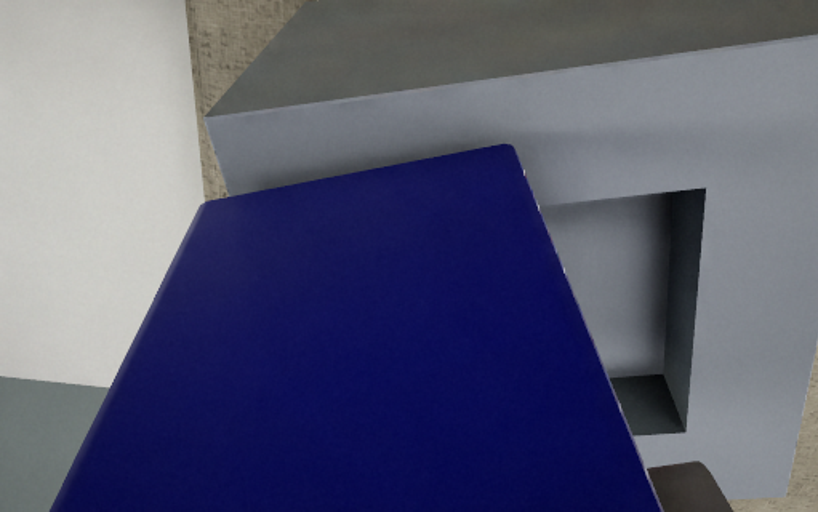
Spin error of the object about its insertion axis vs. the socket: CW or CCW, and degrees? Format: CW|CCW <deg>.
CCW 2

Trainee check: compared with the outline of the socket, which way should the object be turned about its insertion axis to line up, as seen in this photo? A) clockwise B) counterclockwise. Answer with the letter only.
A

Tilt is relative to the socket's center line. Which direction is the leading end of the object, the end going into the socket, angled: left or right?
left

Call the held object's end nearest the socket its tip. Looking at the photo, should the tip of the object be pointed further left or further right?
It should be pointed further right.

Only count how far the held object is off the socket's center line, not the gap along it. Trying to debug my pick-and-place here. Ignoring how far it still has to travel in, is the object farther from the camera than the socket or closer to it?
Closer

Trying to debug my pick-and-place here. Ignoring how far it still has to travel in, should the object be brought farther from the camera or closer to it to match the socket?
Farther

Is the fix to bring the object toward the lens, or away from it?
Away from the lens, 11 mm.

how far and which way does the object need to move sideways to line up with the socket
24 mm right

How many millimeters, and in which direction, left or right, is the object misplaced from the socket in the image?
24 mm, left

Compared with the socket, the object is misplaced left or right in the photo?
Left
